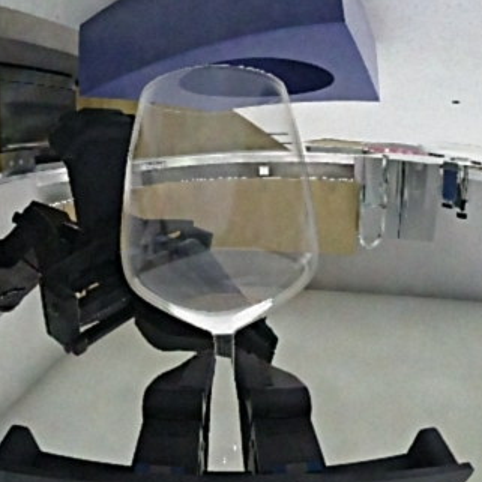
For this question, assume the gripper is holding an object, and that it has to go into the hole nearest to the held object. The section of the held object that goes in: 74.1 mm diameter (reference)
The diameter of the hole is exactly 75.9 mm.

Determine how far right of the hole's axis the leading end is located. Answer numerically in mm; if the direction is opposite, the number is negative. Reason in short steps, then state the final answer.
Leading end at (213, 92), hole at (256, 81)
Gap along the axis ≈ 9.2 mm
Pushed straight in, it lands at (212, 74)
Its miss has a component of 43.8 px left
Scale that way ≈ 2.16 px/mm
Offset = 43.8 / 2.16 = 20.3 mm
So: -20.3
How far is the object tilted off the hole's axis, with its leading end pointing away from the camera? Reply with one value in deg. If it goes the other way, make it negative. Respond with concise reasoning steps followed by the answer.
If it were straight, the object would be seen about 76° from end-on
It's seen about 70° from end-on
Its back end leans 76 - 70 = 6° closer to the camera, so its leading end points farther from the camera
So: 6
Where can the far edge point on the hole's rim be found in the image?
(253, 97)
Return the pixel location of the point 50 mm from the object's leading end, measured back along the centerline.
(218, 200)
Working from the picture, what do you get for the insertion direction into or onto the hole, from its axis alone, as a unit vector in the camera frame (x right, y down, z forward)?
[-0.05, -0.91, -0.41]
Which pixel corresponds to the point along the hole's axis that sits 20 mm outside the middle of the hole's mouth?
(258, 118)
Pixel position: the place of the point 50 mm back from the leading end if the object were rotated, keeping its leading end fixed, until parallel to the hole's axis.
(218, 200)
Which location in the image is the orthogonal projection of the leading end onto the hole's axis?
(257, 98)
